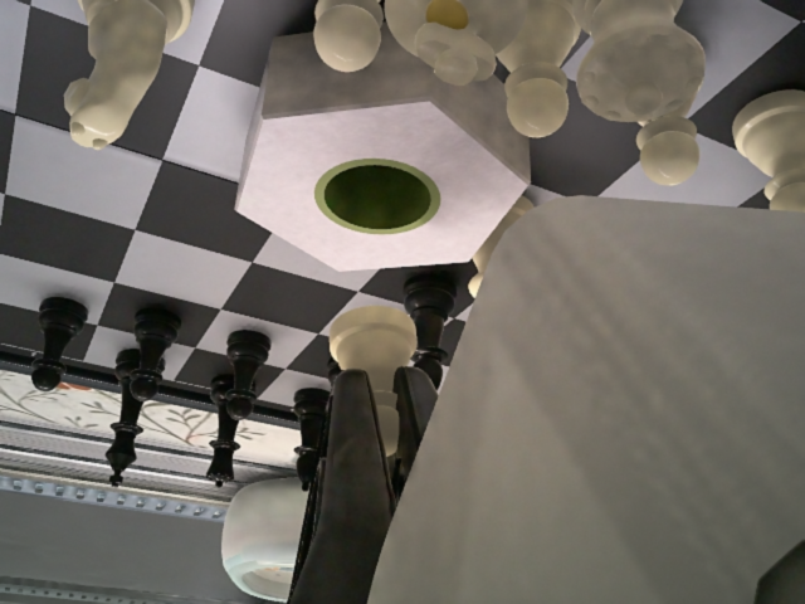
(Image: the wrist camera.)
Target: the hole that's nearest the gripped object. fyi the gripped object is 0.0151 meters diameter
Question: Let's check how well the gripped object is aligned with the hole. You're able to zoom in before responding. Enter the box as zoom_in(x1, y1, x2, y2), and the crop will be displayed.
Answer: zoom_in(230, 130, 630, 530)
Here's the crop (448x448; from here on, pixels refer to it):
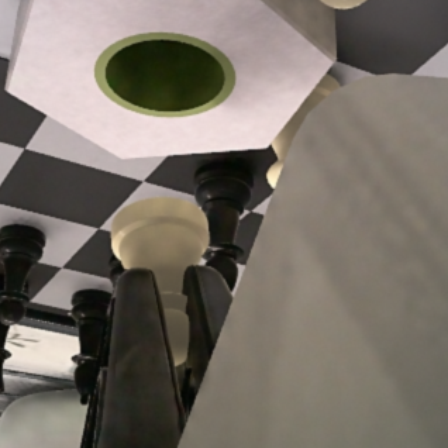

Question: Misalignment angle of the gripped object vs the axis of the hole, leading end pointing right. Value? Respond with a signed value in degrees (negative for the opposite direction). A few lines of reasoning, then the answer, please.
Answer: Leading end at (159, 224)
10 mm back along its center line: (163, 279)
If it were straight, that would be at (155, 283)
The difference has a component of 7.1 px right
At about 6.67 px/mm, that's 7.1 / 6.67 = 1.1 mm
Its back end leans asin(1.1 / 10) = 6° that way, so its leading end points left
Answer: -6

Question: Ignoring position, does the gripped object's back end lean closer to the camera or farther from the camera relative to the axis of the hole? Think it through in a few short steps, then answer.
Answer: Leading end at (159, 224)
10 mm back along its center line: (163, 279)
If it were straight, that would be at (155, 283)
The difference has a component of 3.6 px closer to the camera
At about 2.73 px/mm, that's 3.6 / 2.73 = 1.3 mm
Its back end leans asin(1.3 / 10) = 7° that way, so its leading end points farther from the camera
Answer: closer

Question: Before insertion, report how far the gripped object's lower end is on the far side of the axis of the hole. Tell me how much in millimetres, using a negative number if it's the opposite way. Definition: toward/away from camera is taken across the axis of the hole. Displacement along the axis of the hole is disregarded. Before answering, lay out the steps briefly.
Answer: Leading end at (159, 224), hole at (165, 77)
Gap along the axis ≈ 20.4 mm
Pushed straight in, it lands at (165, 116)
Its miss has a component of 38.6 px farther from the camera
Scale that way ≈ 3.59 px/mm
Offset = 38.6 / 3.59 = 10.8 mm
Answer: 10.8

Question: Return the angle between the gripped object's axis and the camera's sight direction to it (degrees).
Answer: 55°

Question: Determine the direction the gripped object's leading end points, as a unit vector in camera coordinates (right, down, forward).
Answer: [-0.08, -0.80, 0.60]

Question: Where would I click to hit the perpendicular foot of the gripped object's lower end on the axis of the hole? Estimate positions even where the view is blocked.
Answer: (158, 190)
